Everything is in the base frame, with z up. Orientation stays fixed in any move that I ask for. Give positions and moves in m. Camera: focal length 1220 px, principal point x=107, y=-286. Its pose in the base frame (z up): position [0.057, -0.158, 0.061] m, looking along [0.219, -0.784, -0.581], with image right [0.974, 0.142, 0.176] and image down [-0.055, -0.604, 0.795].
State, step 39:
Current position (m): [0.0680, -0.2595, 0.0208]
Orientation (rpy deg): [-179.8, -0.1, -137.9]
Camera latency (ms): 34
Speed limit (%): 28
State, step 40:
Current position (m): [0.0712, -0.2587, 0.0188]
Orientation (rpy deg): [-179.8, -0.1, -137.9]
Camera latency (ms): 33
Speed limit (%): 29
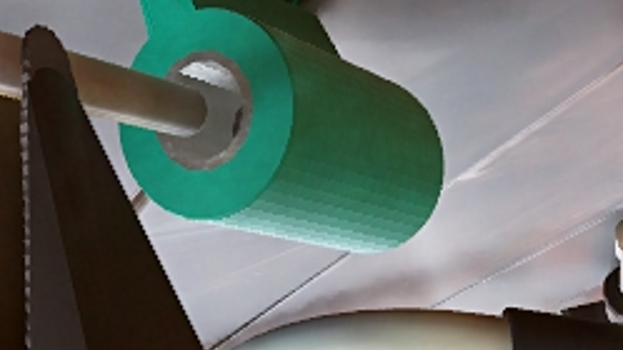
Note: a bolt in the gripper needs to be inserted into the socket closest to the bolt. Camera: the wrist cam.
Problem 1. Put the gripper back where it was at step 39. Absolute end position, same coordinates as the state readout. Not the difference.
[0.0680, -0.2595, 0.0208]
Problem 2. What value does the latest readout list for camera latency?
33 ms
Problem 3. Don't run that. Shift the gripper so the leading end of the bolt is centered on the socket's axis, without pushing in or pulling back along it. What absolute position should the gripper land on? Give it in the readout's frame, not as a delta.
[0.0714, -0.2585, 0.0183]
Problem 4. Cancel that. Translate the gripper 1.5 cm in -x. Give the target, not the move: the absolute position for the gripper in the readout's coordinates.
[0.0562, -0.2587, 0.0188]
